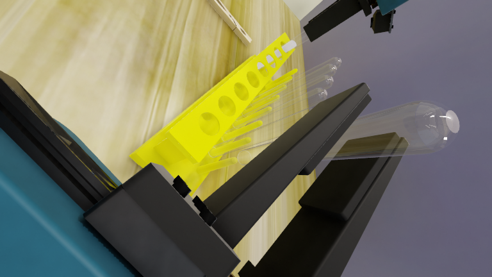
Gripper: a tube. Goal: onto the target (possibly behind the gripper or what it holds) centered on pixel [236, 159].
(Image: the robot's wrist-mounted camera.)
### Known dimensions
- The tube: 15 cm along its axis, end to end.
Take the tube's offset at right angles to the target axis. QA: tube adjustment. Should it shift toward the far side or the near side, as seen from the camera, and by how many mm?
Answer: Near side, 7.0 mm
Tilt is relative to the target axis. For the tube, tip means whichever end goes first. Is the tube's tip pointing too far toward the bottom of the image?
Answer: No
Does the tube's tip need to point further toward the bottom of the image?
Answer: Yes
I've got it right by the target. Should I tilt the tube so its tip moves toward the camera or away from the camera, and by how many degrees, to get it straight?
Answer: Tip toward the camera, 24°
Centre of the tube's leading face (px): (244, 157)
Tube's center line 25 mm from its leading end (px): (254, 156)
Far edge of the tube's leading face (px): (251, 155)
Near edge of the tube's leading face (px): (237, 159)
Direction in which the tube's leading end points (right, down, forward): [-0.35, 0.15, 0.92]
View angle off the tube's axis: 20 degrees
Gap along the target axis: 4.4 mm
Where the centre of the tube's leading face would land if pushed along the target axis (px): (241, 158)
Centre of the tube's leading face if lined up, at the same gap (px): (239, 158)
